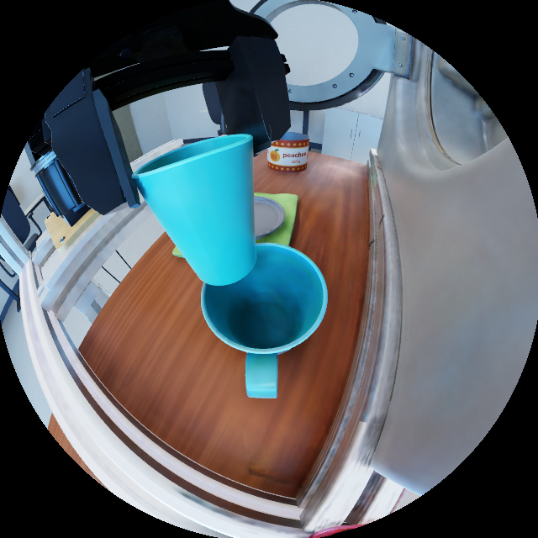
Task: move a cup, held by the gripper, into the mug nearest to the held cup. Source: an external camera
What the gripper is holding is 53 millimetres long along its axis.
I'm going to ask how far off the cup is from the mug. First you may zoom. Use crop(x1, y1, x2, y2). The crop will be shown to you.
crop(80, 40, 390, 350)
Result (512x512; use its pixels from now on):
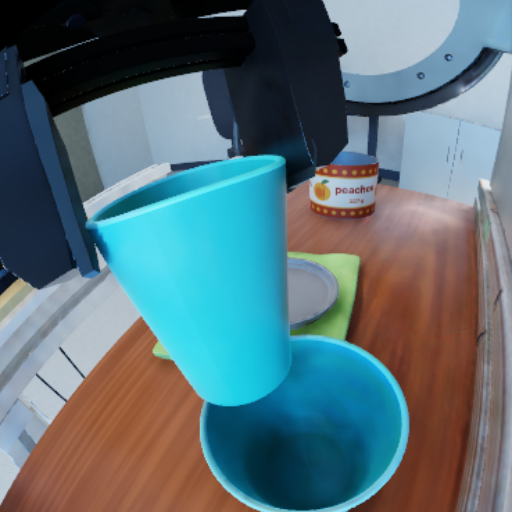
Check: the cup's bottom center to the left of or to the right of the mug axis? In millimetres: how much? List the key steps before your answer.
Bottom at [241, 366], mug at [303, 410]
Gap along the axis ≈ 4.0 mm
Pushed straight in, it lands at [243, 375]
Its miss has a component of 50.4 px left
Scale that way ≈ 3.52 px/mm
Offset = 50.4 / 3.52 = 14.3 mm
Answer: left, 14.3 mm
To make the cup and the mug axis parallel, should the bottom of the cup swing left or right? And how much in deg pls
left, 3°
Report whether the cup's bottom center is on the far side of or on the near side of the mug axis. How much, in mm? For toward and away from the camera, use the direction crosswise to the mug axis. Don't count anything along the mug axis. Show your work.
Bottom at [241, 366], mug at [303, 410]
Gap along the axis ≈ 4.0 mm
Pushed straight in, it lands at [243, 375]
Its miss has a component of 47.0 px to the far side
Scale that way ≈ 2.88 px/mm
Offset = 47.0 / 2.88 = 16.3 mm
Answer: far side, 16.3 mm
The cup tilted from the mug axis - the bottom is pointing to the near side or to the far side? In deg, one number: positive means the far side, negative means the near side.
-6
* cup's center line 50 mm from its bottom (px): [185, 194]
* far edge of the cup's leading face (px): [237, 335]
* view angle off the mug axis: 31°
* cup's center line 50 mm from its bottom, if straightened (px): [196, 197]
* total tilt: 7°
